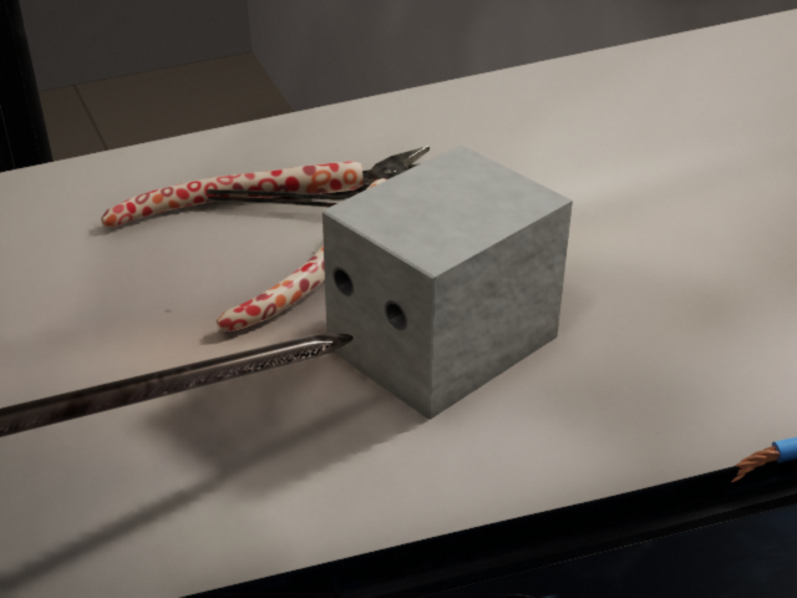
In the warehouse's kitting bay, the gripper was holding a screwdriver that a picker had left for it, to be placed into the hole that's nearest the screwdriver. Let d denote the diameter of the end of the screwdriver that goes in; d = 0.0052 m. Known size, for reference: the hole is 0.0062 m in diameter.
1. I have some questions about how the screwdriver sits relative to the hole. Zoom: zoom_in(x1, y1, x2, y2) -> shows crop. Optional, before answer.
zoom_in(240, 260, 410, 430)
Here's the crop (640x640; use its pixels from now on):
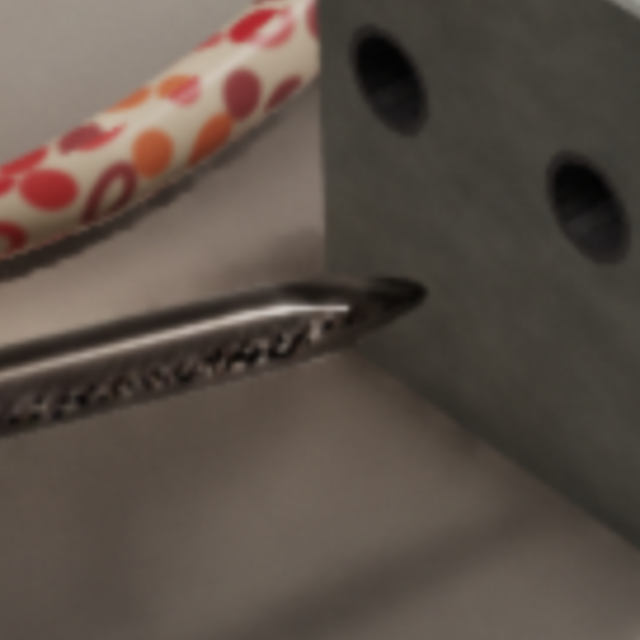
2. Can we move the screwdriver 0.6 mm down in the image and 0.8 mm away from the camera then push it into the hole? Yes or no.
No. That move goes the wrong way. Swing the screwdriver's rear end 13° down in the image and 5° away from the camera, pivoting on its leading end. Move the screwdriver 0.6 mm down in the image and 0.8 mm towards the camera. Then push it straight in.
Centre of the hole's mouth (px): [587, 208]
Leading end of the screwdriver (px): [420, 292]
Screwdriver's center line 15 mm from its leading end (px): [210, 343]
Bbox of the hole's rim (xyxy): [553, 162, 623, 254]
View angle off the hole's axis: 57°
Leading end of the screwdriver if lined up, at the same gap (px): [431, 297]
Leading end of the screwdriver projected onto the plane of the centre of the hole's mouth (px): [576, 203]
